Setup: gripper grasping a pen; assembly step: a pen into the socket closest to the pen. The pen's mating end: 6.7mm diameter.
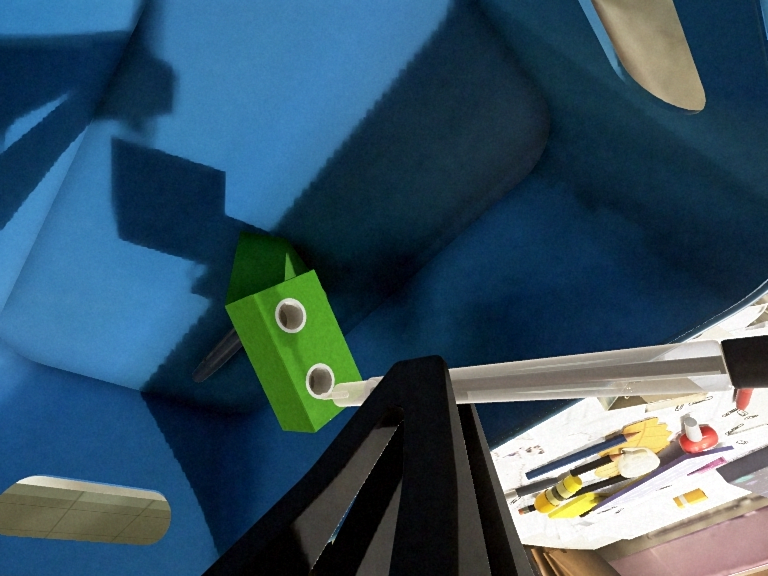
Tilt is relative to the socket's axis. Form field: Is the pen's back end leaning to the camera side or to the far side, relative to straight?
The back end leans 4° to the far side.
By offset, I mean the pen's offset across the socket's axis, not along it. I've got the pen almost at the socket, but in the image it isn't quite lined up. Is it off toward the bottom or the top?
bottom
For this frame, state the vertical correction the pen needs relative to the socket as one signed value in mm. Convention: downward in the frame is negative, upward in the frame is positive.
+5 mm
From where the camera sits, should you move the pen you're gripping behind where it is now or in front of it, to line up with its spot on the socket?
Behind
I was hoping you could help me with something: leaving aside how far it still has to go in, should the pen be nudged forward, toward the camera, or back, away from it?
back
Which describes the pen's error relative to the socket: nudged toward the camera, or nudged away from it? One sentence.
It's nudged toward the camera.
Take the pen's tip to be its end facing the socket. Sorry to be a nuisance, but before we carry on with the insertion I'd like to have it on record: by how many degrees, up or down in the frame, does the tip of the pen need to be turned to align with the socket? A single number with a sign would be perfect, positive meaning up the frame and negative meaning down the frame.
+2°
